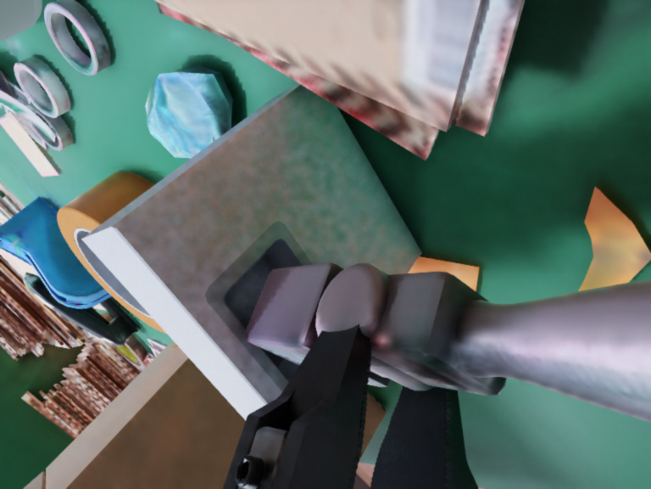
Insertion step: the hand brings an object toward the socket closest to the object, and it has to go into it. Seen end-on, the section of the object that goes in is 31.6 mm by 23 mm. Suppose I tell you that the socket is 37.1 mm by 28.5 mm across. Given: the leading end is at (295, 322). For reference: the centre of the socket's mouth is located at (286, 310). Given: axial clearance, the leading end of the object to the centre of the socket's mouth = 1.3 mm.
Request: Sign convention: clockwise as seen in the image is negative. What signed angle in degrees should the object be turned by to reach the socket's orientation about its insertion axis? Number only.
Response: -22

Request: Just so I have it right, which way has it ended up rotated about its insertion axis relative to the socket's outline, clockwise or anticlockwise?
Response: Anticlockwise

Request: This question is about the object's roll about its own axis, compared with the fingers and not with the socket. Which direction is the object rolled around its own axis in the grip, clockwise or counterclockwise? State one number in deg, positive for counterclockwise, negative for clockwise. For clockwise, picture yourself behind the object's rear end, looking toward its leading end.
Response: 0

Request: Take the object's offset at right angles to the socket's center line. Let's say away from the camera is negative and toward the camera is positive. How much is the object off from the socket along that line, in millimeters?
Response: -2.7 mm

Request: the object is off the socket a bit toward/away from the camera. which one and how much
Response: away, 2.7 mm

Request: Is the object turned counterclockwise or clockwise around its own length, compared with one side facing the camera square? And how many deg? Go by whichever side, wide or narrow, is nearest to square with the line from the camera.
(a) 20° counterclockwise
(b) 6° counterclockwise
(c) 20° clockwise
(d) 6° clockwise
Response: c

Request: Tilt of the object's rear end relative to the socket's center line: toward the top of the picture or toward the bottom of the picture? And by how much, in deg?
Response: 0°

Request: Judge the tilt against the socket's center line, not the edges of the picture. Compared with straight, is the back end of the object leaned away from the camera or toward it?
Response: Toward the camera

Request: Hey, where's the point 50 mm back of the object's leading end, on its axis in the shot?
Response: (415, 329)

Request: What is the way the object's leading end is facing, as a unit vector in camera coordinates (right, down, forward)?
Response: [-0.60, 0.10, 0.80]

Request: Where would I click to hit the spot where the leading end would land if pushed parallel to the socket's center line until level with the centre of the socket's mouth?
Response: (293, 322)
